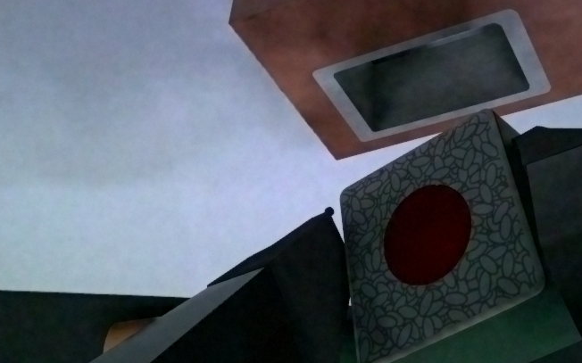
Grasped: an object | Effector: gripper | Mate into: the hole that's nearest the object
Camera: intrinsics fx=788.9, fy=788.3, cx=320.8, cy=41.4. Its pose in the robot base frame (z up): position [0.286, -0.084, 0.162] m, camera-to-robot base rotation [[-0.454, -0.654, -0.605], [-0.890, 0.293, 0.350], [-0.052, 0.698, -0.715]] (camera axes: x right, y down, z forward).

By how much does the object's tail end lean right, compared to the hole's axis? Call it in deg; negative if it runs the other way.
9
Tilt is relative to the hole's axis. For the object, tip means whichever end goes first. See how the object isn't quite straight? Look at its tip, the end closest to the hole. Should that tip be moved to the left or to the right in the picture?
Right
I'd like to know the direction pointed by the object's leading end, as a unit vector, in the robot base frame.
[0.09, 0.14, -0.99]
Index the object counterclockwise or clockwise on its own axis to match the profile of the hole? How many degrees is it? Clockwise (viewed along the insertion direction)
13° clockwise
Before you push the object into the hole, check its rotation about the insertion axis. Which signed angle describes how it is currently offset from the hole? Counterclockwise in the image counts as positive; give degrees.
+13°
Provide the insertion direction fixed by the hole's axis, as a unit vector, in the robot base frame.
[0.00, 0.00, -1.00]
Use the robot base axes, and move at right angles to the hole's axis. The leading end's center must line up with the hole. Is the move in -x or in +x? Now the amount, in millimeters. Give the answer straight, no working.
0 mm
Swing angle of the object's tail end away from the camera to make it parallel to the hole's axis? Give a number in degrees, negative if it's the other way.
-2
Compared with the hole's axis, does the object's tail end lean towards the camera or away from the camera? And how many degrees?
2° away
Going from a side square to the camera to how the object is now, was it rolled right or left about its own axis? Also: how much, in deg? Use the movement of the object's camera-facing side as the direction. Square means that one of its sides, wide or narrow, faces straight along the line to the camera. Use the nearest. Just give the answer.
25° left
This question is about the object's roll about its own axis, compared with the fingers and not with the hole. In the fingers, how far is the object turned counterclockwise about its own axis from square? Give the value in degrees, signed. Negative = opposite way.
11
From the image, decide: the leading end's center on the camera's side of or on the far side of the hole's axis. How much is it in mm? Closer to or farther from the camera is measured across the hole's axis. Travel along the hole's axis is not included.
0 mm
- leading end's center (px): (437, 169)
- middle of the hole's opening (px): (431, 81)
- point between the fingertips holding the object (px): (426, 190)
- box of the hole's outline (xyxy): [331, 20, 531, 133]
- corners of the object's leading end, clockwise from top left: (336, 190), (488, 102), (540, 147), (394, 225)
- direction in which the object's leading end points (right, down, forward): [-0.12, -0.70, 0.70]
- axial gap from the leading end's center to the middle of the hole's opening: 24 mm
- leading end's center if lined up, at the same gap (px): (437, 169)
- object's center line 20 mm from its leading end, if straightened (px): (443, 258)
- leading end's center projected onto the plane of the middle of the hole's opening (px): (431, 81)
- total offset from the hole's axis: 0 mm
